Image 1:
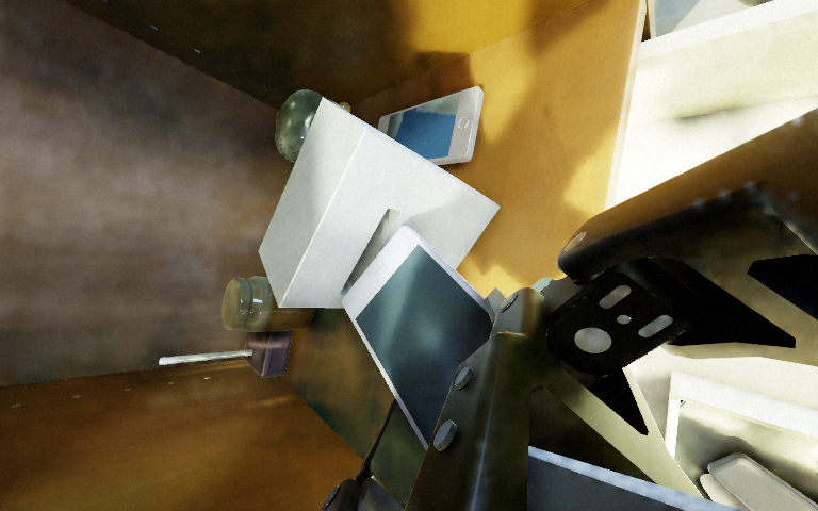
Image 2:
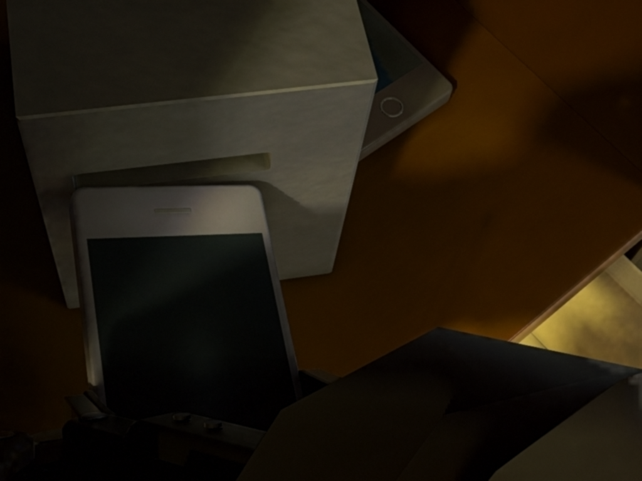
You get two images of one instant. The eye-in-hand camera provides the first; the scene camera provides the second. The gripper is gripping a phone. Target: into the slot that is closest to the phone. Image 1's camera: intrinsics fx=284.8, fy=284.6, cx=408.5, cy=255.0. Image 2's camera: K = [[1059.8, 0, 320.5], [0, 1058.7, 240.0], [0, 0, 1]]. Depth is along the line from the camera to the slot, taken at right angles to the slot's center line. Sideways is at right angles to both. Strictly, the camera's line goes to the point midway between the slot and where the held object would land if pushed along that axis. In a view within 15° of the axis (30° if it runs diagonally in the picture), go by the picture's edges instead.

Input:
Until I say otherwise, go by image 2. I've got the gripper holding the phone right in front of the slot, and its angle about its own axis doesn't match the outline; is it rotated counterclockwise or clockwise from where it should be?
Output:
It's rotated 13° clockwise from where it should be.
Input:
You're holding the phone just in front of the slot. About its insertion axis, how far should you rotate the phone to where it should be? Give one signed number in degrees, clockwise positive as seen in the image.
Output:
-13°
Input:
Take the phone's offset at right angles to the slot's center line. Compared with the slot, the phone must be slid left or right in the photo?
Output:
Right
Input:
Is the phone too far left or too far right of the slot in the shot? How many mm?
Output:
Left, 3 mm
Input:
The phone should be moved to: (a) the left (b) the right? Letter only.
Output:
b
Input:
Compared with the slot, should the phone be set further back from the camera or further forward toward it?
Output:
Further forward
